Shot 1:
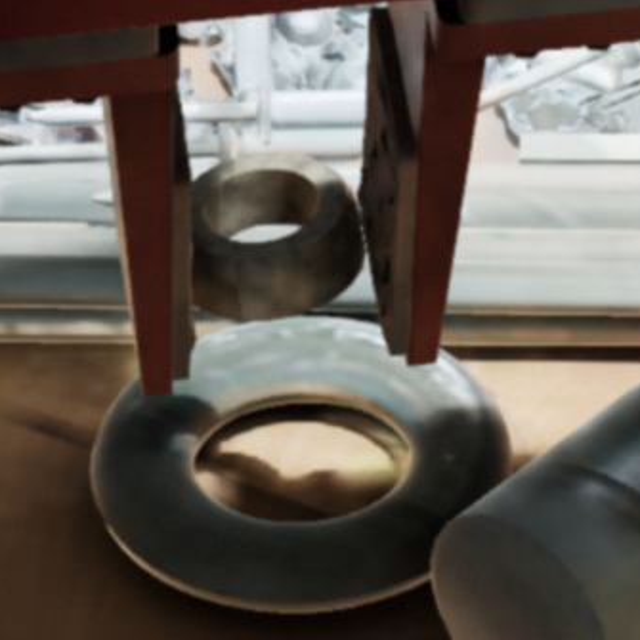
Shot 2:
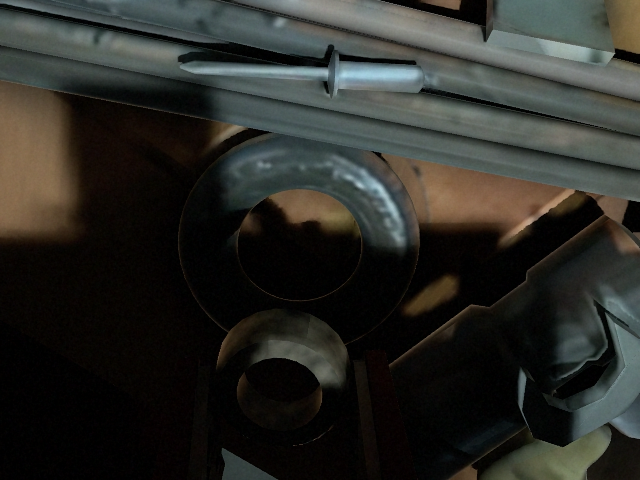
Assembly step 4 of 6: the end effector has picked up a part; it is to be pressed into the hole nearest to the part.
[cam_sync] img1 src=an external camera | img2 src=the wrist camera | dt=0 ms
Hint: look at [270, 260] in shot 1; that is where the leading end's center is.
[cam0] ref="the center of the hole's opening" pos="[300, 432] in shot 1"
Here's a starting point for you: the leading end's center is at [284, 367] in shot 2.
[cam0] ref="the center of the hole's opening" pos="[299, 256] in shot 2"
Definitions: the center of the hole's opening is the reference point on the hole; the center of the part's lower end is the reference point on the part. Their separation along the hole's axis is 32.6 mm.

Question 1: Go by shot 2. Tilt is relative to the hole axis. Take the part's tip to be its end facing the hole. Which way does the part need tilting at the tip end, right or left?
Left
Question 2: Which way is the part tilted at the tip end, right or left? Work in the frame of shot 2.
Right
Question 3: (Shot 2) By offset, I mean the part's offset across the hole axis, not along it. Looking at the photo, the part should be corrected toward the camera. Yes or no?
Yes
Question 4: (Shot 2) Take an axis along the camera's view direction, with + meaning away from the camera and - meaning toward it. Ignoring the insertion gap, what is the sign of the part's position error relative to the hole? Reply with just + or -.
+
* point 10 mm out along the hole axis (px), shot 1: [297, 369]
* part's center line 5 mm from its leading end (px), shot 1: [264, 227]
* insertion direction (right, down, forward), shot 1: [0.00, 0.78, 0.62]
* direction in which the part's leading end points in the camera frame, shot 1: [0.09, 0.78, 0.62]
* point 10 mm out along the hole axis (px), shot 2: [300, 277]
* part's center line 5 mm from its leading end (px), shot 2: [281, 383]
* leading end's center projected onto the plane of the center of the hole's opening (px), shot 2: [285, 283]
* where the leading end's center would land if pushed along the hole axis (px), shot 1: [281, 468]
